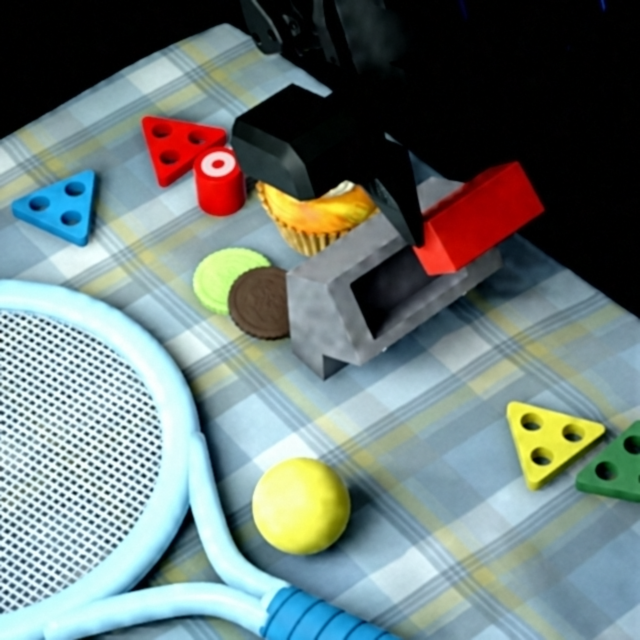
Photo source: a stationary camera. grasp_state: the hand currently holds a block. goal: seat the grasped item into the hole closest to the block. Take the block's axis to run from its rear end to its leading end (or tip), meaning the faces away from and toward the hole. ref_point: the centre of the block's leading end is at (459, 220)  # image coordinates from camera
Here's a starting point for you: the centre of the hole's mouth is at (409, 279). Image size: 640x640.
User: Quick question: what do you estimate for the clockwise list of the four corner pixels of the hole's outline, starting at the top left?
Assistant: (348, 284), (445, 218), (468, 275), (373, 341)

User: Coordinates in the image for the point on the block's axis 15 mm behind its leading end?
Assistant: (473, 218)

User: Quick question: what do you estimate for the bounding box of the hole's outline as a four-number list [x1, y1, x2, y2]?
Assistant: [348, 218, 468, 341]

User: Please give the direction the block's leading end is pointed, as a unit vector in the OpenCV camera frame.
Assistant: [-0.40, 0.03, 0.92]

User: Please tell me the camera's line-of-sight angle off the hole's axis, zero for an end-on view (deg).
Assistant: 35

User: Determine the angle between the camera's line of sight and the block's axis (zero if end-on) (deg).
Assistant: 28

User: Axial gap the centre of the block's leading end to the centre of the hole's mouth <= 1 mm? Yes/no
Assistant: No

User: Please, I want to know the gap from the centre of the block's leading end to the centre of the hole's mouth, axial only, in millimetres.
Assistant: 23.8

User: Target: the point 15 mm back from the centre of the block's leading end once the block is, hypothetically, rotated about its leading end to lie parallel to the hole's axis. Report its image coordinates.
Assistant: (477, 224)

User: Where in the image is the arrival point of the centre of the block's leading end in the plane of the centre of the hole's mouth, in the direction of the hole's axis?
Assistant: (432, 215)

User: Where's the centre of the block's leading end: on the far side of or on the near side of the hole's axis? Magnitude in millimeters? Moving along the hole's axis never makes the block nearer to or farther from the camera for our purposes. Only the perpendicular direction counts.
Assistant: 4.9 mm to the far side

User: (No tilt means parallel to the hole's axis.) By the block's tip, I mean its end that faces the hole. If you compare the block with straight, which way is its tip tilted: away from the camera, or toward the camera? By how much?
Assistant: Away from the camera, 10 degrees

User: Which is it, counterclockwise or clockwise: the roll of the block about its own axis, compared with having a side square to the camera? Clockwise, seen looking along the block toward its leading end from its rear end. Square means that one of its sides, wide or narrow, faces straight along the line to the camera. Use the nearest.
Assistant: Counterclockwise
